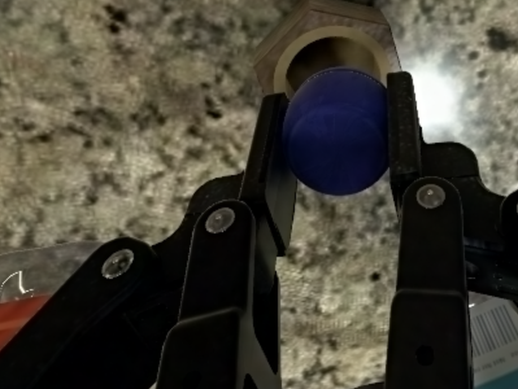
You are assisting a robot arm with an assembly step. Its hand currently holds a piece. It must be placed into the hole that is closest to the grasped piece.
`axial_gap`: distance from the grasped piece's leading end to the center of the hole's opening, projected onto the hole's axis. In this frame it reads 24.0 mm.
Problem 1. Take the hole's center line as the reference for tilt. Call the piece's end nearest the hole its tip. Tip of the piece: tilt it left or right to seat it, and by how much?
Left by 9.8°
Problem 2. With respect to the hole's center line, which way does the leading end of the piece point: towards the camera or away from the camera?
Away
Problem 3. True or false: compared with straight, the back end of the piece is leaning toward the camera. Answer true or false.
true
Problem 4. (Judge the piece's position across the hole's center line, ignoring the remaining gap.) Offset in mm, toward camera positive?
1 mm
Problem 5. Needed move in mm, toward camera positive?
-1 mm
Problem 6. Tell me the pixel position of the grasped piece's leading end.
(343, 112)
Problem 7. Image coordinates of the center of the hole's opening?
(333, 81)
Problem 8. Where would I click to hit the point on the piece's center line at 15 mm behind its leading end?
(340, 138)
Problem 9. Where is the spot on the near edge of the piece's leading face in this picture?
(334, 65)
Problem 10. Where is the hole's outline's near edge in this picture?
(323, 37)
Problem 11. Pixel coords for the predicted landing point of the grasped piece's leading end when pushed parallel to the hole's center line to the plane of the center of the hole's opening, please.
(335, 77)
